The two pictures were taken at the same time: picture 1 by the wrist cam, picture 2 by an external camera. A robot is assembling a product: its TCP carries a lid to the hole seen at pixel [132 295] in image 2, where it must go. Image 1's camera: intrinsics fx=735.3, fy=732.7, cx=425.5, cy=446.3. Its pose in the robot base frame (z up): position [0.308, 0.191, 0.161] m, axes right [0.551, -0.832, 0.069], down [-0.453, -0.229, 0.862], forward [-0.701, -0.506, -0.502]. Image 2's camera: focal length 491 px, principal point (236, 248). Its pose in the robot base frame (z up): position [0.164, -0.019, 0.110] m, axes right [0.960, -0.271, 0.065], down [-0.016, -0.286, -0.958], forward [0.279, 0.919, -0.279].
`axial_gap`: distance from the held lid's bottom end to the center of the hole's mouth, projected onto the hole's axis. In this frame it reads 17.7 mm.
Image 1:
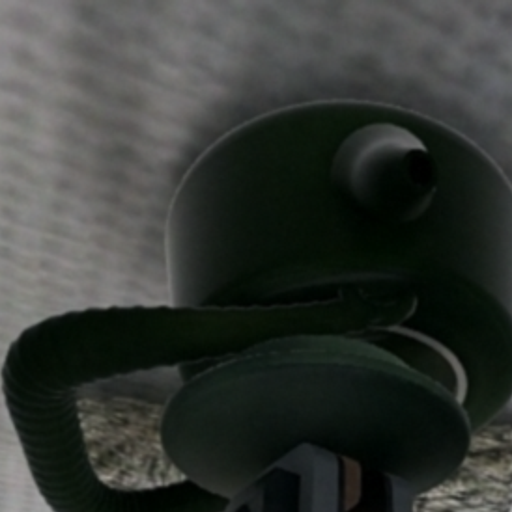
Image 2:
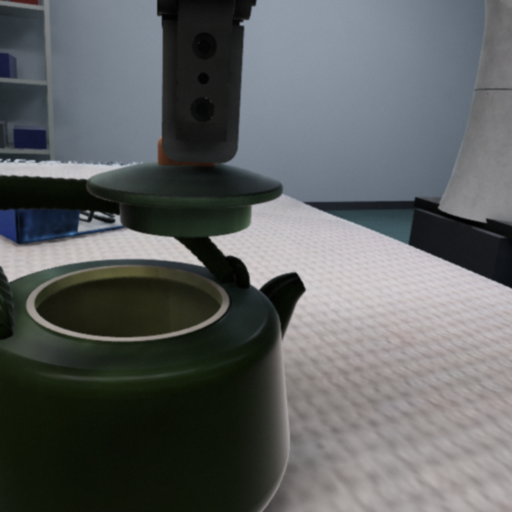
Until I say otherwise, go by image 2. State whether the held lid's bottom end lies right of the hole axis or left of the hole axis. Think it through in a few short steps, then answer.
Leading end at (186, 220), hole at (132, 295)
Gap along the axis ≈ 17.7 mm
Pushed straight in, it lands at (184, 272)
Its miss has a component of 51.6 px right
Scale that way ≈ 3.24 px/mm
Offset = 51.6 / 3.24 = 15.9 mm
Final answer: Right

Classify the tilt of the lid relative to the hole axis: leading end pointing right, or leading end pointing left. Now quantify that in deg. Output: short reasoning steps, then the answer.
Leading end at (186, 220)
10 mm back along its center line: (186, 190)
If it were straight, that would be at (187, 190)
The difference has a component of 0.9 px left
At about 3.15 px/mm, that's 0.9 / 3.15 = 0.3 mm
Its rear end leans asin(0.3 / 10) = 2° that way, so its leading end points right
Final answer: Right, 2 degrees

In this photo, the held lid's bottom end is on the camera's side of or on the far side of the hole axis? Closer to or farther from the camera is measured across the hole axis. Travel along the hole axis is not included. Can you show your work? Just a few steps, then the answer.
Image 2: leading end at (186, 220), hole at (132, 295)
Image 1: leading end at (320, 396), hole at (354, 394)
Let g be the gap along the axis, d the offset away from image 2's camera, and s the offset to the right in image 2
s ≈ 15.9 mm
In image 2 it looks 23.9 mm out along the axis: 0.93 g + 0.37 d - 0.02 s = 23.9
In image 1 it looks -7.1 mm across the axis (right is positive): -0.8 d + 0.61 s = -7.1
Solving: g = 17.7 mm, d = 21.0 mm
Final answer: Far side
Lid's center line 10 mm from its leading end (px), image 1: (319, 437)
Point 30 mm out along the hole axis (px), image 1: (357, 501)
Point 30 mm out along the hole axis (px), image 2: (132, 192)
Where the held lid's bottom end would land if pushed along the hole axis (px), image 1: (321, 330)

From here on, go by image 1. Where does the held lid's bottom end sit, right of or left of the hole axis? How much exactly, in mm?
Left, 7.7 mm
